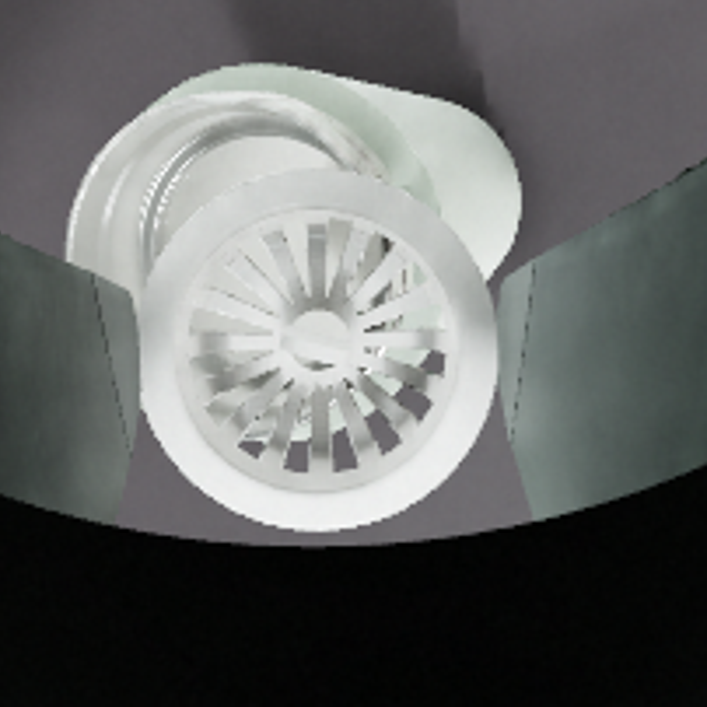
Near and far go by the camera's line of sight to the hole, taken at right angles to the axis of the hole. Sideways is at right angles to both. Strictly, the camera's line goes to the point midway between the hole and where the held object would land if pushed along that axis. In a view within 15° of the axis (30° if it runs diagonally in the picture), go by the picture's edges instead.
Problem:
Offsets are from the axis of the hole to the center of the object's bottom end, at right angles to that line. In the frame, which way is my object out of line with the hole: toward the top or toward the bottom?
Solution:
bottom

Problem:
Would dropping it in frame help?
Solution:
No

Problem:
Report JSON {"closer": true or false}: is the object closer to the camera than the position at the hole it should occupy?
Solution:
{"closer": true}

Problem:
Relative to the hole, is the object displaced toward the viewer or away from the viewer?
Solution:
Toward the viewer

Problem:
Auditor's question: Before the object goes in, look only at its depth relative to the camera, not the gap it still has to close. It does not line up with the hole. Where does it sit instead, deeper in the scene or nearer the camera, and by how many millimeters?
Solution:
Nearer the camera, 11.3 mm

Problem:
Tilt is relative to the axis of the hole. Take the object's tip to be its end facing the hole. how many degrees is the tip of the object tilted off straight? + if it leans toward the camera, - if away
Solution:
-16°

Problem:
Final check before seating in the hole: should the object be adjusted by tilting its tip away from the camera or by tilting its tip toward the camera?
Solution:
It should be adjusted by tilting its tip 16° toward the camera.

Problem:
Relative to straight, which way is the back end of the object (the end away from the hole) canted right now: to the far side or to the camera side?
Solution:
Camera side
